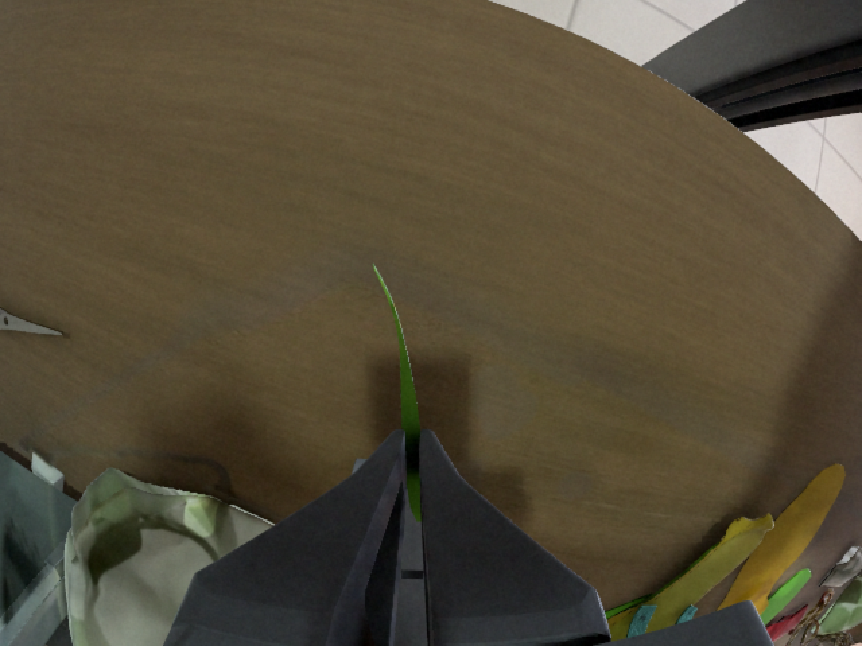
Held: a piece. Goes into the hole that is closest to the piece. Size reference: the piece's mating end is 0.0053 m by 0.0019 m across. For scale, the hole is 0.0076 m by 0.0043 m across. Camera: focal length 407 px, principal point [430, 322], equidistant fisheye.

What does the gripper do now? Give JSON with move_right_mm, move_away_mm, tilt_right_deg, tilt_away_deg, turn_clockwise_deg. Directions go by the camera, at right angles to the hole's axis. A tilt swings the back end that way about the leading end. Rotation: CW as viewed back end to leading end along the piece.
{"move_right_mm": -2.2, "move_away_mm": -5.1, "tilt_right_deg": 6, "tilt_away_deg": 5, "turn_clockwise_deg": 6}
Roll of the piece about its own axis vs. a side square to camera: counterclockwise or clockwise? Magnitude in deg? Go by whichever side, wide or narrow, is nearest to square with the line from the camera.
Can't tell exactly from this view: somewhere between 4° clockwise and 25° counterclockwise. I'd look again from closer, or from another side.
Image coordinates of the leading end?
[419, 519]
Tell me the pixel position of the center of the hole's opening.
[412, 574]
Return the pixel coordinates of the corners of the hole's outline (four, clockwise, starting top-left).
[401, 569], [423, 570], [423, 579], [400, 578]
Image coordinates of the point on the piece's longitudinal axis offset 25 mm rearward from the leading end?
[412, 461]
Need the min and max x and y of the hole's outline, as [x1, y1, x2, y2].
[400, 569, 423, 579]
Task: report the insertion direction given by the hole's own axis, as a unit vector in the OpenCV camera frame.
[-0.03, 0.97, 0.25]
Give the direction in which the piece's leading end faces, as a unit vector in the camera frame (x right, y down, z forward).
[0.07, 0.94, 0.34]
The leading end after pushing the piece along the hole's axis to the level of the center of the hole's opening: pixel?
[418, 564]
